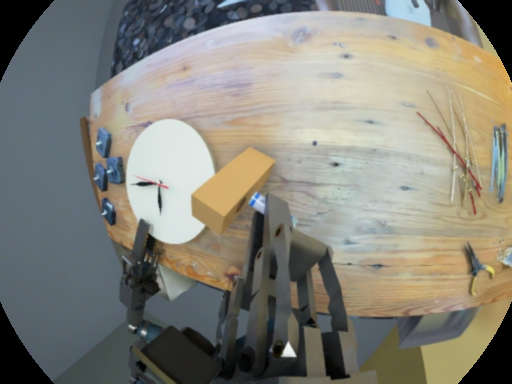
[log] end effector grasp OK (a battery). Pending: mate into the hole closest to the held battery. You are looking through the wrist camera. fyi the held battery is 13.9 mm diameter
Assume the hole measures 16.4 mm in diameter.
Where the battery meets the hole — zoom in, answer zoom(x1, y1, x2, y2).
zoom(190, 120, 290, 220)
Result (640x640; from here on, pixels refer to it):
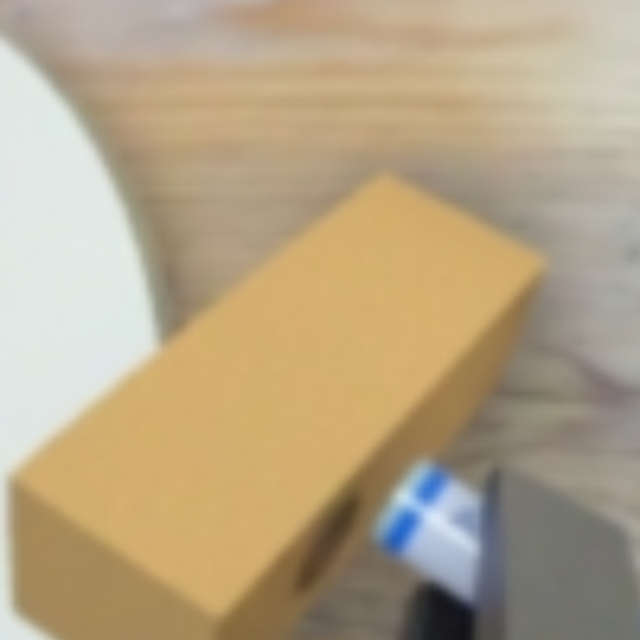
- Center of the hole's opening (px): (327, 544)
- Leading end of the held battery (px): (395, 497)
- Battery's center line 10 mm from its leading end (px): (452, 535)
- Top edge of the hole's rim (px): (356, 498)
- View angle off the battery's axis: 86°
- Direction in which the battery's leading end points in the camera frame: [-0.83, -0.55, 0.08]
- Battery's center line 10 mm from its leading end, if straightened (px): (453, 532)
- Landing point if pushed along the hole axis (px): (361, 476)
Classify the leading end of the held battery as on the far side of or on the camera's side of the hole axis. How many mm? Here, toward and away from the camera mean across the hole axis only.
Unclear from this view: somewhere between 9 mm to the camera's side and 10 mm to the far side. A closer look or another angle would help.
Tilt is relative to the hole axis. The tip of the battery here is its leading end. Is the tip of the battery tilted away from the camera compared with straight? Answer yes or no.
no
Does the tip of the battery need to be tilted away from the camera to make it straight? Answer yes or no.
yes
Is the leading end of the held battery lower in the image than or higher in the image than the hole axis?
Higher
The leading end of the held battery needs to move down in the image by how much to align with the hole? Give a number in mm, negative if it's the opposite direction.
11
